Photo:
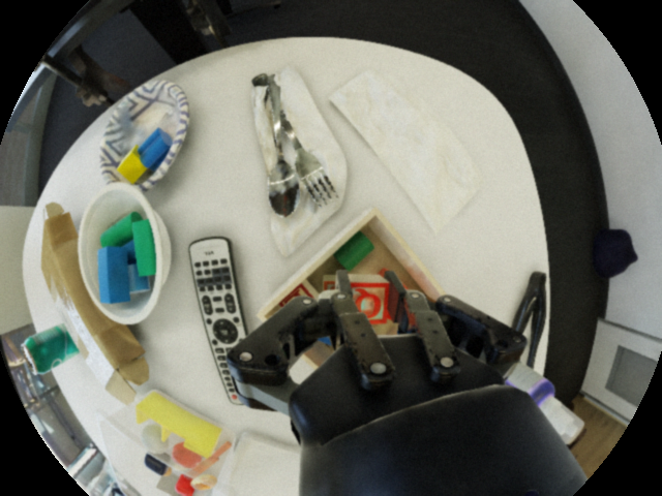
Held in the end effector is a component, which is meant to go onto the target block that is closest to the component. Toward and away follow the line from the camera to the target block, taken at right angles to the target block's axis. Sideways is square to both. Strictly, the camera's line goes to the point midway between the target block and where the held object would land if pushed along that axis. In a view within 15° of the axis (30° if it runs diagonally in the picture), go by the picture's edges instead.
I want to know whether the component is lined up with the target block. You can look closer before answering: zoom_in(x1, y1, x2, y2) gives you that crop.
zoom_in(290, 230, 410, 350)
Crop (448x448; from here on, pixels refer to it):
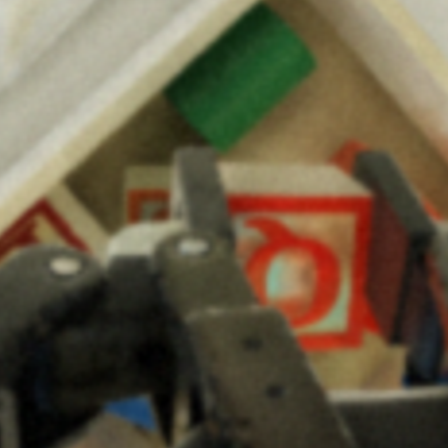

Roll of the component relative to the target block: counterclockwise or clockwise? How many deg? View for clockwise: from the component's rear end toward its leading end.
0°
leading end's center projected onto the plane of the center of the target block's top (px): (239, 197)
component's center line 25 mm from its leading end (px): (286, 267)

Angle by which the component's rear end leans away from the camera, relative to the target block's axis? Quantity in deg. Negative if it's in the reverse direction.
0
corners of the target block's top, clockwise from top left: (126, 186), (247, 188), (241, 302), (124, 301)
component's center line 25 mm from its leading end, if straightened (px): (286, 267)
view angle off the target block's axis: 17°
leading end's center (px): (263, 233)
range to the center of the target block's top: 22.5 cm
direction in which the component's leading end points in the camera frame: [-0.05, -0.07, 1.00]

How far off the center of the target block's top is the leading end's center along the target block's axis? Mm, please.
Hard to tell from this far: probably 26 to 50 mm. A closer look would settle it.
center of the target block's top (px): (185, 246)
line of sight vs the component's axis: 18°

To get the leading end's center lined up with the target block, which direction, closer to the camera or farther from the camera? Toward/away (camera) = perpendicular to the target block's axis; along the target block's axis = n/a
farther

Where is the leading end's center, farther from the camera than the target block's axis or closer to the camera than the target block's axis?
closer
